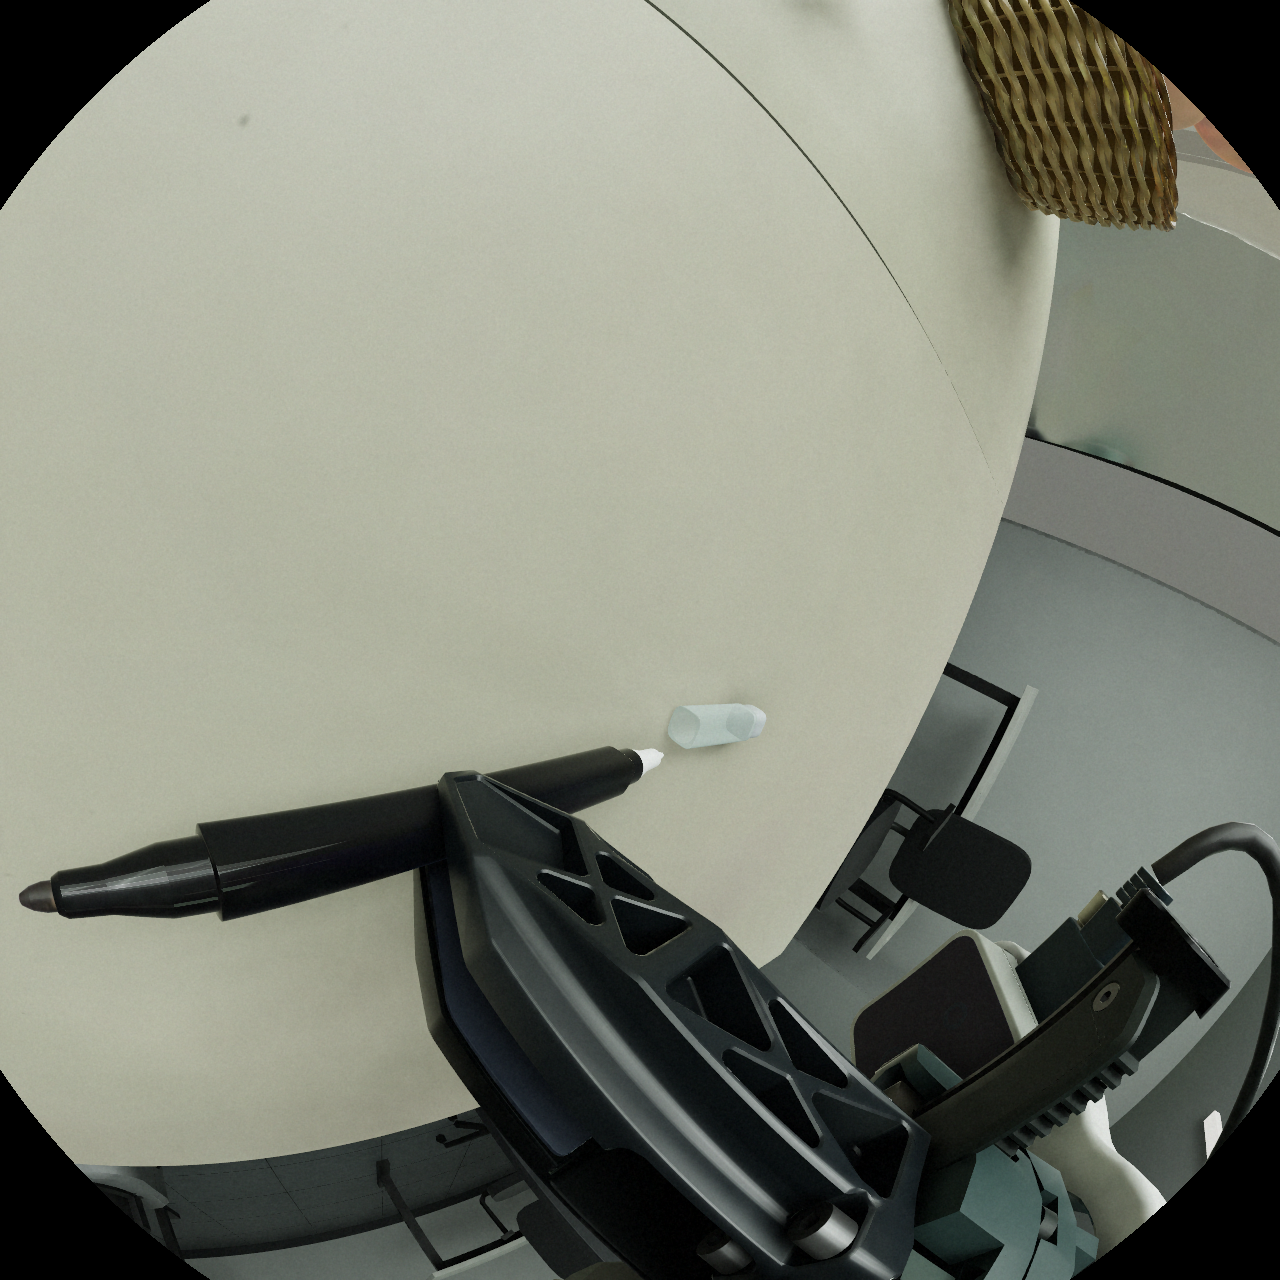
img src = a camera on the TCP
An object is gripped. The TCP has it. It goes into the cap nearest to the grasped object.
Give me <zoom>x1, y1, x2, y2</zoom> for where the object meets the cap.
<zoom>540, 620, 750, 830</zoom>
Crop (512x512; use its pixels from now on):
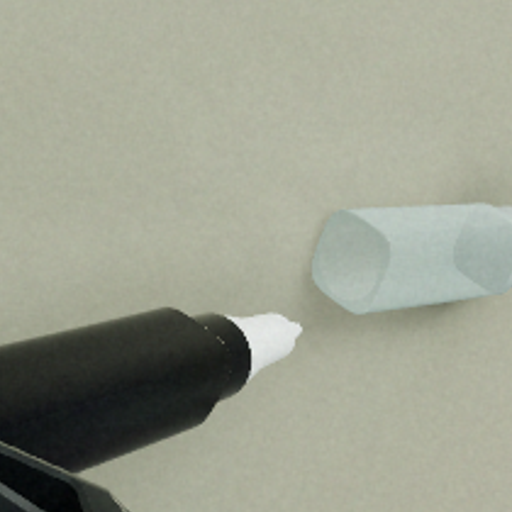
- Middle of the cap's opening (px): (349, 261)
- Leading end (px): (298, 328)
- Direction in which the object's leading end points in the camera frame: [0.49, 0.04, 0.87]
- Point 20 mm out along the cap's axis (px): (215, 272)
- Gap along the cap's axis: 10 mm
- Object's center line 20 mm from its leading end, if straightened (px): (149, 346)
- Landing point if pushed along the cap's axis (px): (362, 319)

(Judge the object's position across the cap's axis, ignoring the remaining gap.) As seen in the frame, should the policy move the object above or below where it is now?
Above

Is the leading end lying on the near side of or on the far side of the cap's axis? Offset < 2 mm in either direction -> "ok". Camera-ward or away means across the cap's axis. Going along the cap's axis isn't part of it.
ok

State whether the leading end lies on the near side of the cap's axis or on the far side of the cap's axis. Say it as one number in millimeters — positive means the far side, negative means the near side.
-1

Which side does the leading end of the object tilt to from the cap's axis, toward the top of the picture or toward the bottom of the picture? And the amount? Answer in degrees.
Up, 5°

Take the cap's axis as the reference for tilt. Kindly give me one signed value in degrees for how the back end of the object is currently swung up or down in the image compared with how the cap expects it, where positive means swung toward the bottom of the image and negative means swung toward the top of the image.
+5°

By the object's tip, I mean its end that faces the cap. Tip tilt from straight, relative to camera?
17° away from the camera.
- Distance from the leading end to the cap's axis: 7 mm
